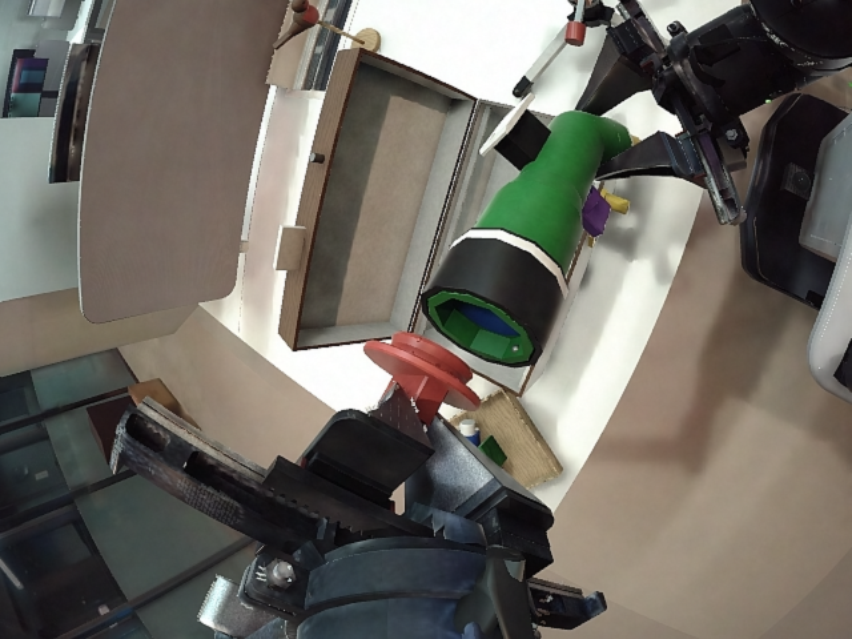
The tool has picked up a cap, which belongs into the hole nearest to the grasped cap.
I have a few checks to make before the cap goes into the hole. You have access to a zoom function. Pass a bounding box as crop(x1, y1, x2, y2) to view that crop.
crop(310, 240, 530, 460)
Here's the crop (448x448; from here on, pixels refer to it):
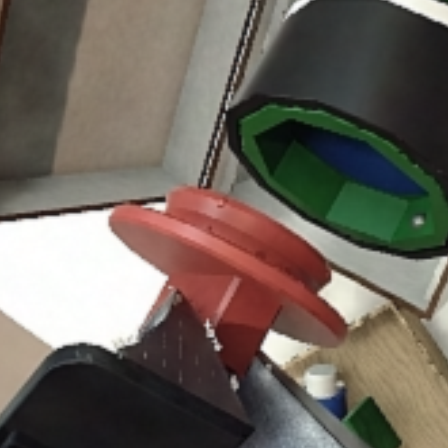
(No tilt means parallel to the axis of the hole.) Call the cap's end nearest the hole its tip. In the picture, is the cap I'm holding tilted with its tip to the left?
Yes
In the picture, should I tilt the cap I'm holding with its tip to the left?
No
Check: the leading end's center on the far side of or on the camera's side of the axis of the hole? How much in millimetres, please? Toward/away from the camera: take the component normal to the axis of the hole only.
6.7 mm to the far side
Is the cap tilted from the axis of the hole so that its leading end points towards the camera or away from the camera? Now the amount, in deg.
5 degrees towards
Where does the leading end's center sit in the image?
x=251, y=233
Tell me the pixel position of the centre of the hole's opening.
x=343, y=184
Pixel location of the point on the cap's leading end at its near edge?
x=261, y=210
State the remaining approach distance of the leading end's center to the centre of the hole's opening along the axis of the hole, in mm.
18.1 mm
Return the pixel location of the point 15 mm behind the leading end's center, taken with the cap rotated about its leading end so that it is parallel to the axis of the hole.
x=218, y=289
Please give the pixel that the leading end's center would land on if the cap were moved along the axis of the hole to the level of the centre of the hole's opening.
x=289, y=168
